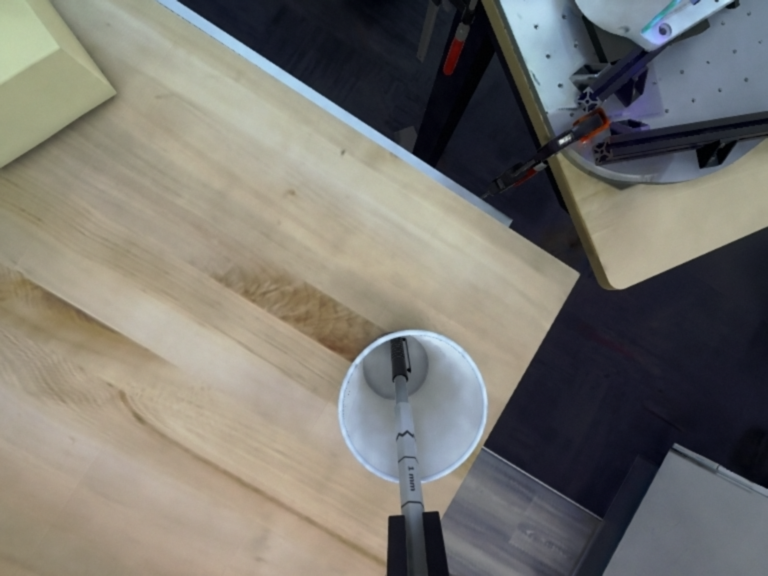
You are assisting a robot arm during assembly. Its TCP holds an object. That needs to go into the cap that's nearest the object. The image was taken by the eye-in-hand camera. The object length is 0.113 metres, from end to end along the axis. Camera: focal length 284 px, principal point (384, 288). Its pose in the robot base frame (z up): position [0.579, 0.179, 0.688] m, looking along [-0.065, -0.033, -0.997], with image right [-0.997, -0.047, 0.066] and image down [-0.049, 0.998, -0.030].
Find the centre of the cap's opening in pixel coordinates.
(400, 379)
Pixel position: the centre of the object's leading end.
(400, 379)
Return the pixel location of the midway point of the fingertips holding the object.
(415, 536)
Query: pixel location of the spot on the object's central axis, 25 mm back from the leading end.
(402, 406)
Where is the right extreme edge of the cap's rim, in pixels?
(407, 379)
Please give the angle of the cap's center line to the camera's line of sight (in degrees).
49
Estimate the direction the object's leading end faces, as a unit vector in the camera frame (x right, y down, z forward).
[-0.02, -0.40, 0.91]
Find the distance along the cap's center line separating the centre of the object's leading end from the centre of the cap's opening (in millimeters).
2.6
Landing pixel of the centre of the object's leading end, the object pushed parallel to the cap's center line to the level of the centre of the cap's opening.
(399, 377)
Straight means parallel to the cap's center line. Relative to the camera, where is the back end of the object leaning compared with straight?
Toward the camera
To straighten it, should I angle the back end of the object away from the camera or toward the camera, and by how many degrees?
Away from the camera, 7 degrees
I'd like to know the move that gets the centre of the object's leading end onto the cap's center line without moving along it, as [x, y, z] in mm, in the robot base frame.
[-0.7, 2.4, -1.5]
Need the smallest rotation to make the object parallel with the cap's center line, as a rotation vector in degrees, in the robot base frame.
[-7, -1, 1]
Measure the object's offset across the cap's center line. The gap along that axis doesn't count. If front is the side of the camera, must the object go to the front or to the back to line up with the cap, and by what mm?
To the back, 2.9 mm.
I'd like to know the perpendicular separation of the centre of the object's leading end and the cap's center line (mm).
2.9
